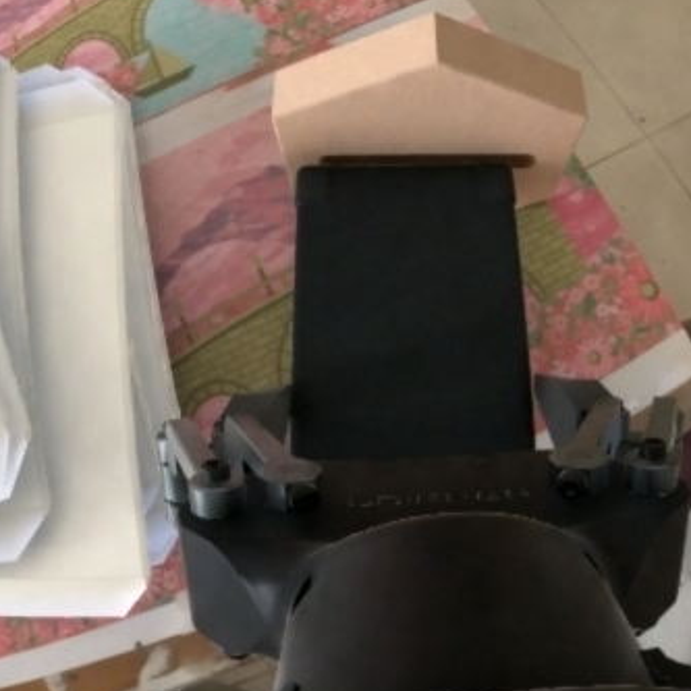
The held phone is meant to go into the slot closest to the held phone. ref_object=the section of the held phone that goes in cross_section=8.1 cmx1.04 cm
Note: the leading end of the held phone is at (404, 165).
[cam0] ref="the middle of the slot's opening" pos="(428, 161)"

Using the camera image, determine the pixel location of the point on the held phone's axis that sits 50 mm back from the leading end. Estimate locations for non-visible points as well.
(409, 292)
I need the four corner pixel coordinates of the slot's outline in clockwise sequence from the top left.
(317, 155), (538, 154), (533, 168), (320, 169)
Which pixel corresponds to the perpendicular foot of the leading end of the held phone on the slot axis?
(428, 165)
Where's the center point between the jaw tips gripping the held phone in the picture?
(411, 385)
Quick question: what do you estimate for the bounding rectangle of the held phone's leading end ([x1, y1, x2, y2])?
[298, 158, 509, 172]
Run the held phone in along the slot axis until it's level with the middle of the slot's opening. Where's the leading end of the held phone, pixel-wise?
(404, 161)
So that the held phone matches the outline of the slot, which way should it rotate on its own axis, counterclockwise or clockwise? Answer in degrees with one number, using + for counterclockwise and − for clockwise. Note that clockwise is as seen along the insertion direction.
0
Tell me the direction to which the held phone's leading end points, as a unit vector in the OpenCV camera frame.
[-0.01, -0.89, 0.45]
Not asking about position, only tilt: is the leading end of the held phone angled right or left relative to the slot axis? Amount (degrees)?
left, 1 deg
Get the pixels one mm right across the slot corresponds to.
2.7
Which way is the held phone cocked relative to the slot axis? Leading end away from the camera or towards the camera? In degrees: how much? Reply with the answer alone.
away, 2 deg
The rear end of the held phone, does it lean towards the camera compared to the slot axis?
yes
